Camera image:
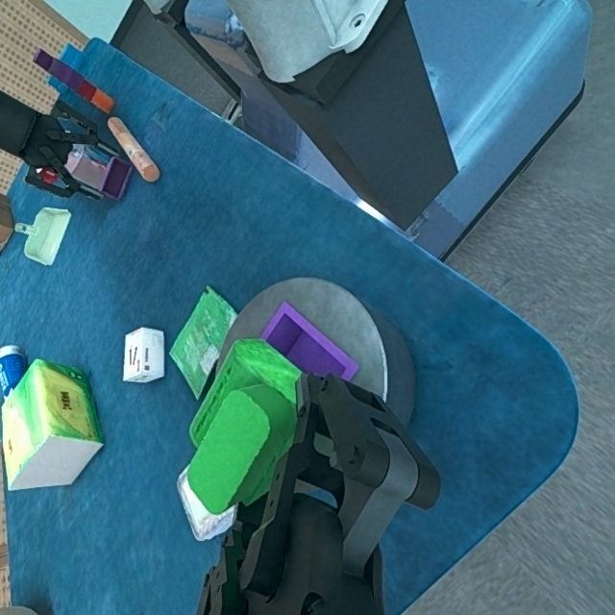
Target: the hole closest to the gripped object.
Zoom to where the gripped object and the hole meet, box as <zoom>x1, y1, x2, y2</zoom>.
<zoom>100, 230, 430, 560</zoom>
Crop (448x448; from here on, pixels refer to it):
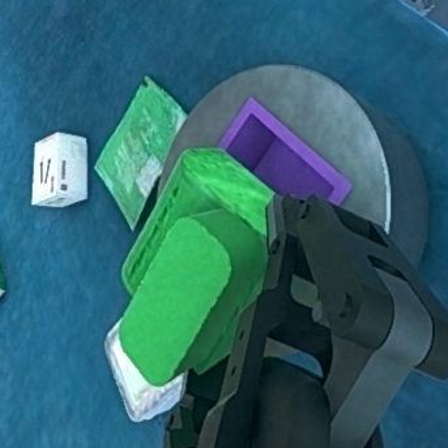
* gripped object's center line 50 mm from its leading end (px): (160, 265)
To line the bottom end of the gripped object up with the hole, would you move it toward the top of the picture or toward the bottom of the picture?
up
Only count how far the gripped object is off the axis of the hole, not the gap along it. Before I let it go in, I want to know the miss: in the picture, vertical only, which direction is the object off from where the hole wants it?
Down
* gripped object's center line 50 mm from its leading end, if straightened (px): (154, 240)
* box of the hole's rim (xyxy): [186, 112, 335, 296]
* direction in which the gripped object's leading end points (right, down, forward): [0.48, 0.06, 0.87]
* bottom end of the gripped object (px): (235, 240)
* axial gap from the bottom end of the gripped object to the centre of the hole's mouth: 16.7 mm
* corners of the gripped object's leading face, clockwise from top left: (220, 147), (319, 229), (251, 339), (165, 248)
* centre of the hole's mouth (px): (253, 198)
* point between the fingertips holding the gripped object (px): (252, 274)
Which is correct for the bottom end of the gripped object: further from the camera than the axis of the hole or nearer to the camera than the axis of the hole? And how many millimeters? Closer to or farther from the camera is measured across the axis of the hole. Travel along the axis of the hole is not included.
nearer, 3.2 mm
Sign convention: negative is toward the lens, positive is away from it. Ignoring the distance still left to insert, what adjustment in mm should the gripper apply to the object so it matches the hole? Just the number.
3.2
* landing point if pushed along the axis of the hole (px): (255, 239)
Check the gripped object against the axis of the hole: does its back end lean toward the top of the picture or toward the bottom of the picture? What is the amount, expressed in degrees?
down, 10°
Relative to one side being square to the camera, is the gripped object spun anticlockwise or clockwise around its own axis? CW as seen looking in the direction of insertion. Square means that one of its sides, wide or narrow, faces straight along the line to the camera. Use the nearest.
anticlockwise
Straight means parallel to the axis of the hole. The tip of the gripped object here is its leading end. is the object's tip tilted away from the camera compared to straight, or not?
yes
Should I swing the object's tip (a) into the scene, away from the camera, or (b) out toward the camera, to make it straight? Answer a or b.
b
